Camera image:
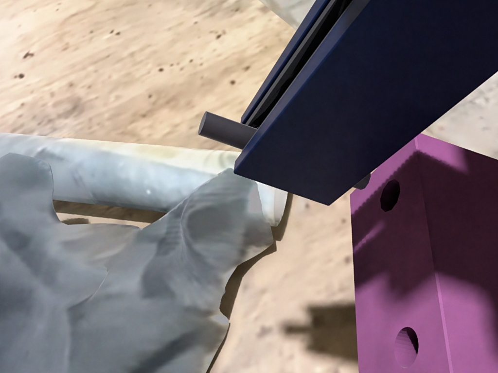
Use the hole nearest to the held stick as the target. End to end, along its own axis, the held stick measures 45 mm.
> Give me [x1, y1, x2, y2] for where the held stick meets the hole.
[340, 140, 440, 240]
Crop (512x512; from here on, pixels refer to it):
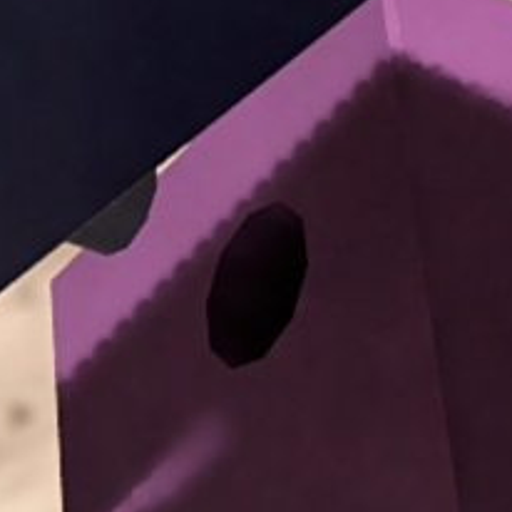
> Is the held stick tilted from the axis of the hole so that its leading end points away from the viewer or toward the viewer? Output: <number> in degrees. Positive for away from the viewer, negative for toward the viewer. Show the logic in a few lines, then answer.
If it were straight, the held stick would be seen about 63° from end-on
It's seen about 63° from end-on
Its back end leans 63 - 63 = 0°
Answer: 0
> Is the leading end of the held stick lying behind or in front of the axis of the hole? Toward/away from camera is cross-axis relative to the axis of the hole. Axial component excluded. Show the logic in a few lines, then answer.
Leading end at (125, 200), hole at (255, 284)
Gap along the axis ≈ 10.5 mm
Pushed straight in, it lands at (301, 254)
Its miss has a component of 34.2 px toward the viewer
Scale that way ≈ 9.89 px/mm
Offset = 34.2 / 9.89 = 3.5 mm
Answer: In front
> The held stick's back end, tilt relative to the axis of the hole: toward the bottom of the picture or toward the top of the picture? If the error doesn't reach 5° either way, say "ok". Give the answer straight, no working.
ok
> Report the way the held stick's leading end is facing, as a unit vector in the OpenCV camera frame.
[0.92, 0.29, 0.27]
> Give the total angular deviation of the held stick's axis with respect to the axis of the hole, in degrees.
2°
